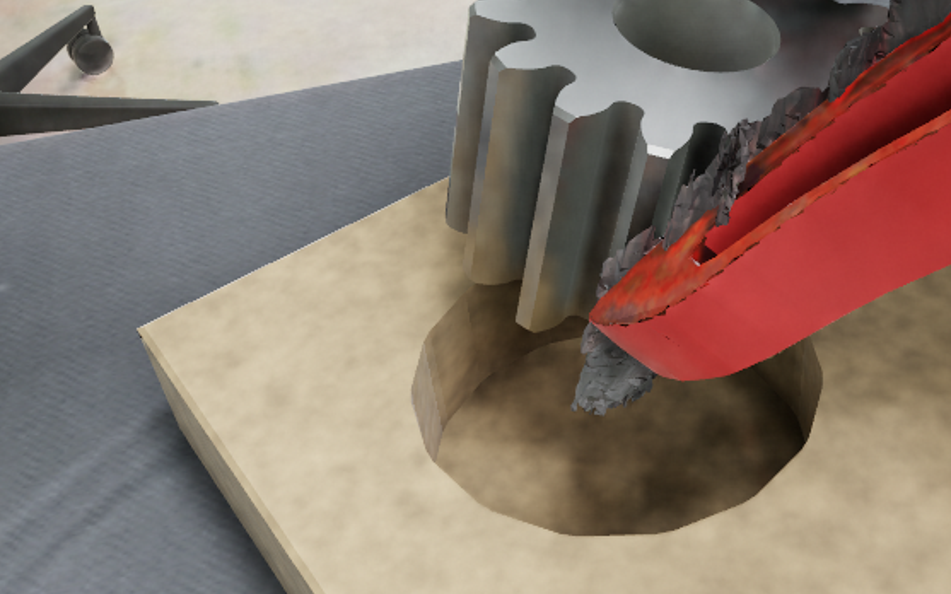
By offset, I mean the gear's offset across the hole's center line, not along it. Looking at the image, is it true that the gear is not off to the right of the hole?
No

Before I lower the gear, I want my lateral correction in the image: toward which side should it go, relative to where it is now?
The left.

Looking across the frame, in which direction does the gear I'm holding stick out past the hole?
To the right.

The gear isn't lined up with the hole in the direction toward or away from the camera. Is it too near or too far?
Too far

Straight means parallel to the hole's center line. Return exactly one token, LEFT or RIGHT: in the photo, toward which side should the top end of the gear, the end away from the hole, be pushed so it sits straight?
LEFT
